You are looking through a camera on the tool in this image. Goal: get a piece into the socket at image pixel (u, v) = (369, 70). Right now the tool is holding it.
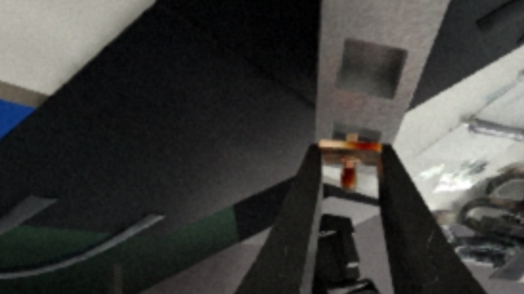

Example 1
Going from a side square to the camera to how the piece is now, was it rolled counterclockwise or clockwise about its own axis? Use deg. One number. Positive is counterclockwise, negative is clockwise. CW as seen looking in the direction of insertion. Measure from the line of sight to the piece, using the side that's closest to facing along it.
3
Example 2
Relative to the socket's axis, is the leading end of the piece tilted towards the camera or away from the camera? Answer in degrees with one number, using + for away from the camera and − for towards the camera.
-15
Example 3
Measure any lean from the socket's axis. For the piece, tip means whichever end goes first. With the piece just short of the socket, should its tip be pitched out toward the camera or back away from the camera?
Back away from the camera
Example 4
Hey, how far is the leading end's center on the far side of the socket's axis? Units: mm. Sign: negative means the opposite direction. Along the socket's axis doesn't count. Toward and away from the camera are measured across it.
18.0
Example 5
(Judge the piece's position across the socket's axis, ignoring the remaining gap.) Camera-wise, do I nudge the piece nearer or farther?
nearer
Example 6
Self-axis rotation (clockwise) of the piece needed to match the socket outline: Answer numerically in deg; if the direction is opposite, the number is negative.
6
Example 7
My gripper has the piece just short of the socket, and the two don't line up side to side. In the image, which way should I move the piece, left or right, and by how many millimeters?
Right, 1.0 mm
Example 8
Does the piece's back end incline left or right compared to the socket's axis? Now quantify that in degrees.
right, 8°
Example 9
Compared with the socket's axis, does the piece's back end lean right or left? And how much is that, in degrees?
right, 8°
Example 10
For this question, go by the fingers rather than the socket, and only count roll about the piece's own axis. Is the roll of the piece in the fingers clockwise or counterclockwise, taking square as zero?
counterclockwise
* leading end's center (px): (352, 135)
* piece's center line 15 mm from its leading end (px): (349, 177)
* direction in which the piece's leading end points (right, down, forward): [0.08, -0.95, 0.30]
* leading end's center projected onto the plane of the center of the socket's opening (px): (359, 101)
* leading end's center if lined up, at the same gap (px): (361, 106)
